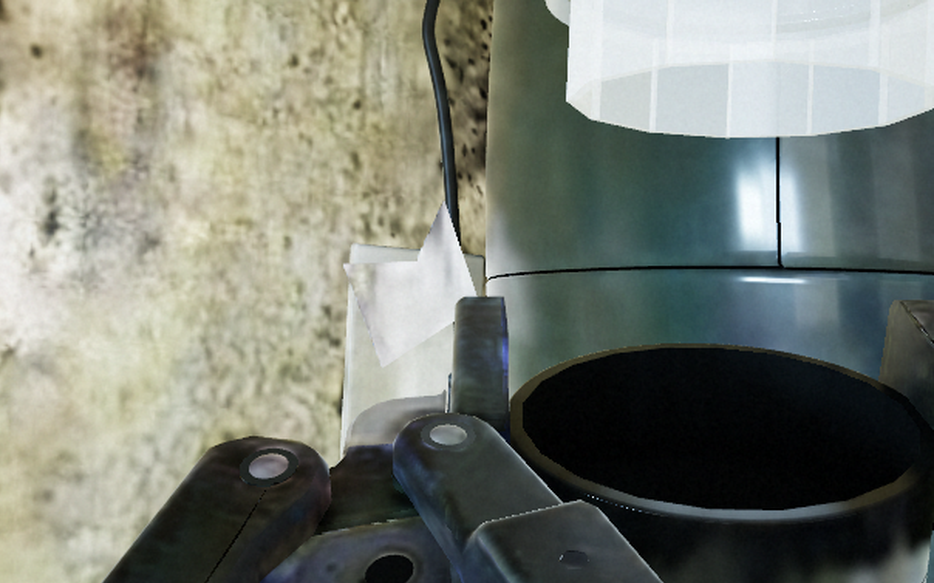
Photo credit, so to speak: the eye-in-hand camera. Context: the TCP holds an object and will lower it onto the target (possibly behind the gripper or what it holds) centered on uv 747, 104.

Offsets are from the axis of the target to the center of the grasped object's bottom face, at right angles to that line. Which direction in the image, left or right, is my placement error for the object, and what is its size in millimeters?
Left, 3 mm
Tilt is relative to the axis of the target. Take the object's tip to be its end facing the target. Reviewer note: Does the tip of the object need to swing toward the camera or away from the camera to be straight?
The tip needs to swing 21° away from the camera.
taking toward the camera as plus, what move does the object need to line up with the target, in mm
-6 mm
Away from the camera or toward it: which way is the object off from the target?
toward
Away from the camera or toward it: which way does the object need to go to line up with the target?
away
